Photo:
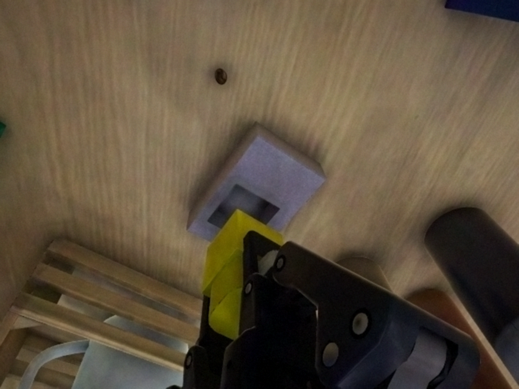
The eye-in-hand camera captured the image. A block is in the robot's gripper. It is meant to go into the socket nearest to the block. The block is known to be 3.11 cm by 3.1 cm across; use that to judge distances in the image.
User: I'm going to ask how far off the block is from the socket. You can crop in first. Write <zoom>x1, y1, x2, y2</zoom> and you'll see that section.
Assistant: <zoom>170, 170, 300, 300</zoom>
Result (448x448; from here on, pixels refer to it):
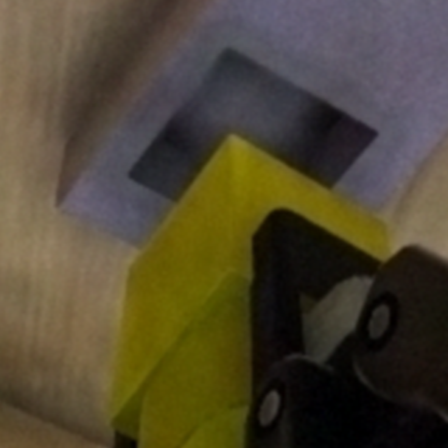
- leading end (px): (256, 248)
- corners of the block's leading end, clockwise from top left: (230, 132), (388, 225), (280, 354), (125, 271)
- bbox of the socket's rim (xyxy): [125, 45, 380, 252]
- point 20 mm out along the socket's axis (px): (255, 225)
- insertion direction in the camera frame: [-0.06, -0.53, 0.84]
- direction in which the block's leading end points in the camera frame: [-0.06, -0.43, 0.90]
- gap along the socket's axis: 22 mm
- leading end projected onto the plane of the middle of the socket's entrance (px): (253, 170)
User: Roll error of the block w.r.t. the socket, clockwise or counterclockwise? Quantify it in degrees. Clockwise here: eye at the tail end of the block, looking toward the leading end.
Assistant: 0 degrees
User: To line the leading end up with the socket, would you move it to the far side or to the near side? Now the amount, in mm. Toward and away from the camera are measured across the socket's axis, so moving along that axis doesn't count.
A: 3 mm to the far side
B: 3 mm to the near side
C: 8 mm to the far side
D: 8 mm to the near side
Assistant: B
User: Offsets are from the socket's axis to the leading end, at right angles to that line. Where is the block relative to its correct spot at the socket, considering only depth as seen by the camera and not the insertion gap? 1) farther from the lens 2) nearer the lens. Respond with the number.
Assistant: 1
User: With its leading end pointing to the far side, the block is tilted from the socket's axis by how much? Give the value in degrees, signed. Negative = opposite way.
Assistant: 7
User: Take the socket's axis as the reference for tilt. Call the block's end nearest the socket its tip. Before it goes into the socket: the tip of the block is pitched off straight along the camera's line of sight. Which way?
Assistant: Away from the lens
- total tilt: 7 degrees
